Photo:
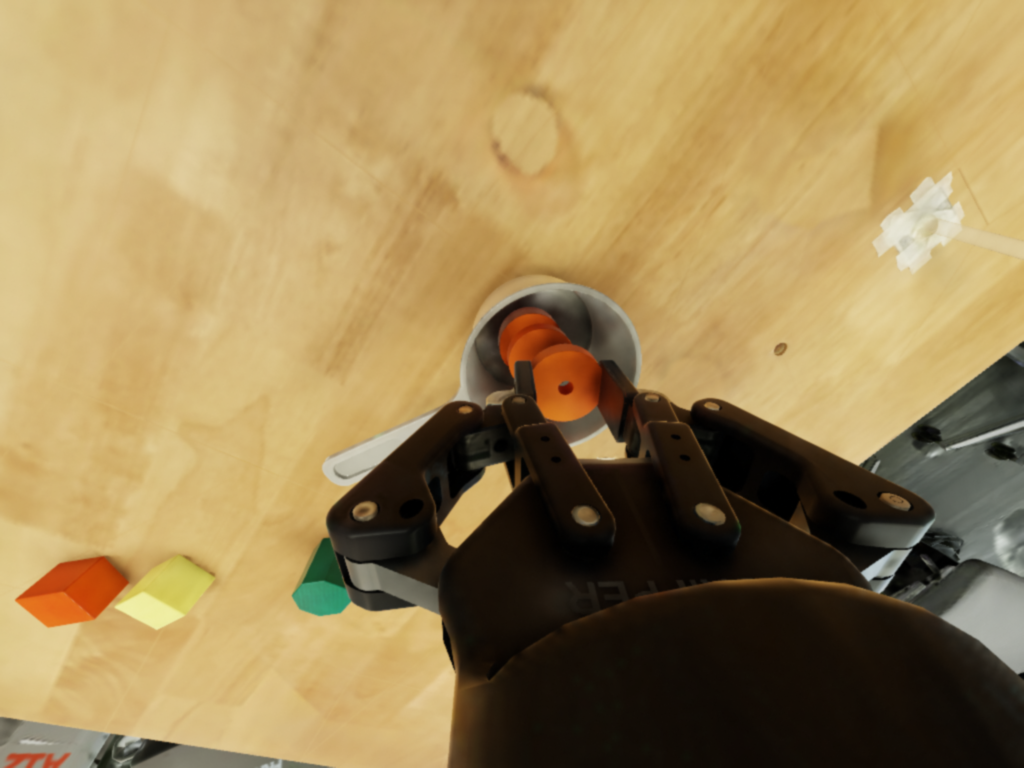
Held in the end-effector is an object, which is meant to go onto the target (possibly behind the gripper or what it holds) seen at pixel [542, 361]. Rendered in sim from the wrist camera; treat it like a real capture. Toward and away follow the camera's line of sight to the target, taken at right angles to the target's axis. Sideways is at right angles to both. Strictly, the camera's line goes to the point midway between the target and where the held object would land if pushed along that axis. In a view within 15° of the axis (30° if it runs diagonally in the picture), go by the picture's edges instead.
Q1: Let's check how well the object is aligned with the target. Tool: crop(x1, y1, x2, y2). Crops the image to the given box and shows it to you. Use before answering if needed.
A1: crop(480, 290, 630, 440)
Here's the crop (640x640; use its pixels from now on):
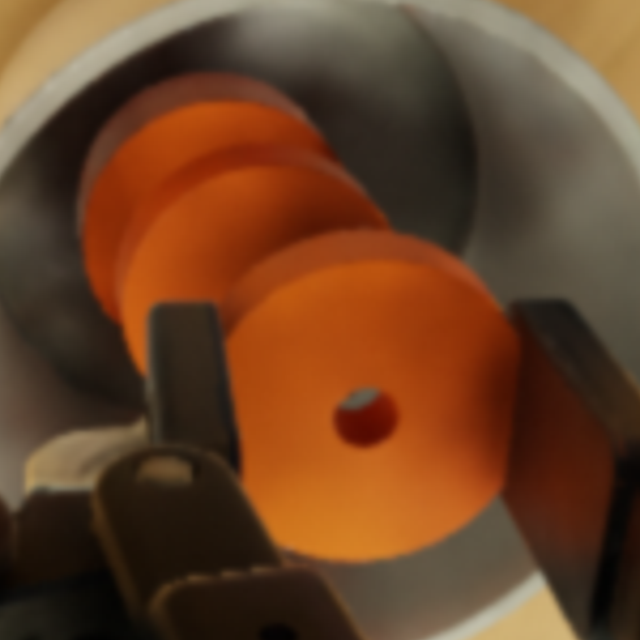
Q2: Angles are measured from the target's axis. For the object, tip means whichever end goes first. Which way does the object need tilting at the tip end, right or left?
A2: Left
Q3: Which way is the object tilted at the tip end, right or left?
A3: Right
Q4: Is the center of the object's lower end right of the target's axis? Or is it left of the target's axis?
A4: right
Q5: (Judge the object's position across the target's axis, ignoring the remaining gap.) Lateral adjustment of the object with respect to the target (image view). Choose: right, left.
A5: Left
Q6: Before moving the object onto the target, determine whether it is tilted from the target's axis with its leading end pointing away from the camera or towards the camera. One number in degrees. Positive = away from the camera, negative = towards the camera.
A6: 2.2
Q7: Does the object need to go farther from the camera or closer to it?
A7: Closer to the camera, by 3.4 mm.
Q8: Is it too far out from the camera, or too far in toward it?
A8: Too far out from the camera, 3.4 mm.
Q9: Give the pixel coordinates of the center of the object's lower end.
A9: (351, 380)
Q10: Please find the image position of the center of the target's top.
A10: (265, 303)
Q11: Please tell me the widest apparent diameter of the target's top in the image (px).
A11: 289 px
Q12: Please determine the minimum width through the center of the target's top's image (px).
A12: 261 px
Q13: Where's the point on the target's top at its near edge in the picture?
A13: (203, 180)
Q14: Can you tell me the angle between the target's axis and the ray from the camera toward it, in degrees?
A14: 24.4°
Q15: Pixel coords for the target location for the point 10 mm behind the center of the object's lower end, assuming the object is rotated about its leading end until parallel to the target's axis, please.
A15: (372, 418)
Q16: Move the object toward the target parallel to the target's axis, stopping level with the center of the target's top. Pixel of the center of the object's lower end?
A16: (313, 307)
